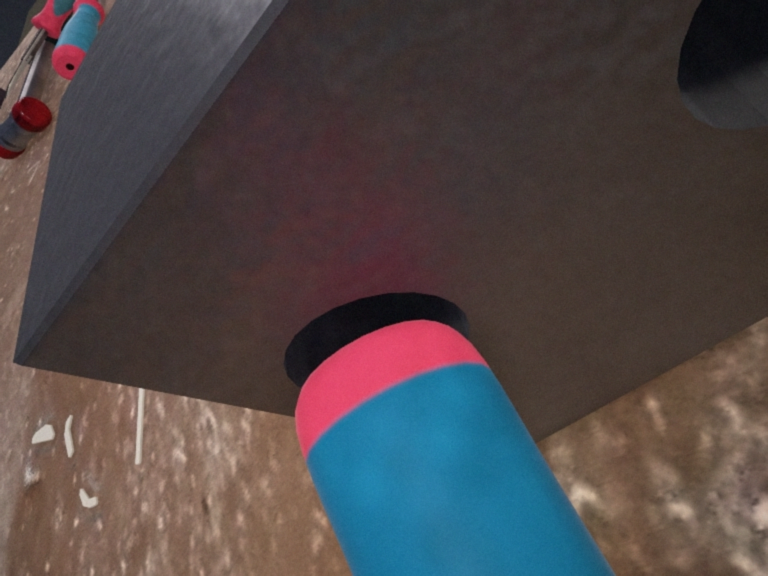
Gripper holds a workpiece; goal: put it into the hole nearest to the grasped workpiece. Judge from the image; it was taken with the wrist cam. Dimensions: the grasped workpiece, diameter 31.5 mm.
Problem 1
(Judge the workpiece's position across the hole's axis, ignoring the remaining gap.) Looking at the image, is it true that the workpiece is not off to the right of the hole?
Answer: Yes
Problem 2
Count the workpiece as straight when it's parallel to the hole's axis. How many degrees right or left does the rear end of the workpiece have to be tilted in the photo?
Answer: 12° left.
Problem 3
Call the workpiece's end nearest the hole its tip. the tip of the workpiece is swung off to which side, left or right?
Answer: left
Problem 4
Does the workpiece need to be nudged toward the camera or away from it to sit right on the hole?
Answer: Away from it
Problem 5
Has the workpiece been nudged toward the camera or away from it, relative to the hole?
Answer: Toward it
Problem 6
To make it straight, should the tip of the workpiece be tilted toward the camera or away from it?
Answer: The tip should be tilted 5° away from the camera.
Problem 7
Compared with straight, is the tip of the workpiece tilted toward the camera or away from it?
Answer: The tip is tilted 5° toward the camera.
